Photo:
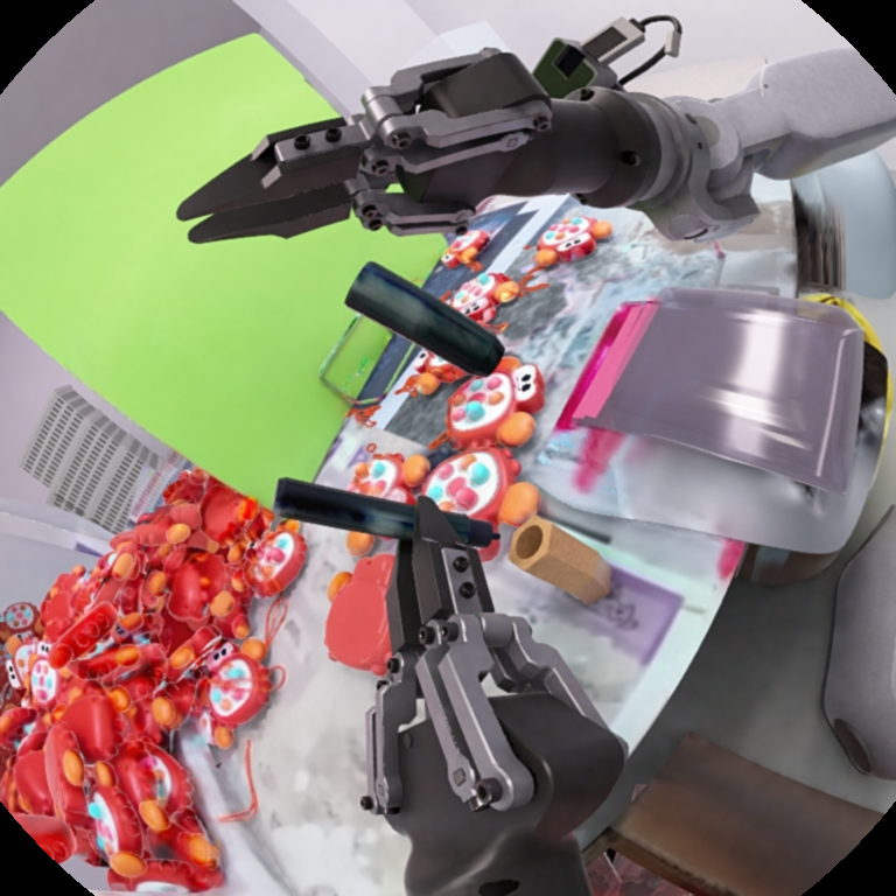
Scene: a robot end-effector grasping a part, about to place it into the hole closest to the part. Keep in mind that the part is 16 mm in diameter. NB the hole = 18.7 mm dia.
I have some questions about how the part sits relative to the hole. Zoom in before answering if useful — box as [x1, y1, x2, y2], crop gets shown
[370, 420, 560, 610]
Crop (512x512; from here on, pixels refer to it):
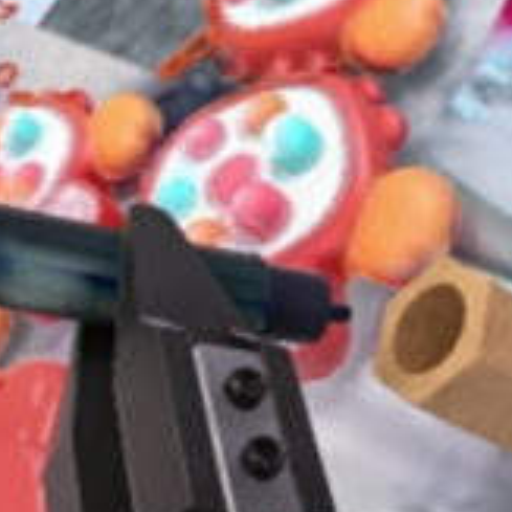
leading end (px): (350, 314)
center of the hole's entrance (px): (428, 328)
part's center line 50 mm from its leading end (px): (84, 271)
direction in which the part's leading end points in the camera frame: [0.87, 0.24, 0.44]
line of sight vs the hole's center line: 50.4°
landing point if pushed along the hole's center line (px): (425, 354)
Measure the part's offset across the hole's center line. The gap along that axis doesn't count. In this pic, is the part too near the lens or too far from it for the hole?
Too near
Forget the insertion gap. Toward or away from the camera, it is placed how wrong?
Too much toward the camera
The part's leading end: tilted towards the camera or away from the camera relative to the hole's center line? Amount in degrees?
away, 2.4°
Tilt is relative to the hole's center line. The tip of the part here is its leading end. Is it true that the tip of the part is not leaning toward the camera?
Yes
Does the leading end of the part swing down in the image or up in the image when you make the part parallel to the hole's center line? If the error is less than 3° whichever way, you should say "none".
down
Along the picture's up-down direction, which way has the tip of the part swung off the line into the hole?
Upward
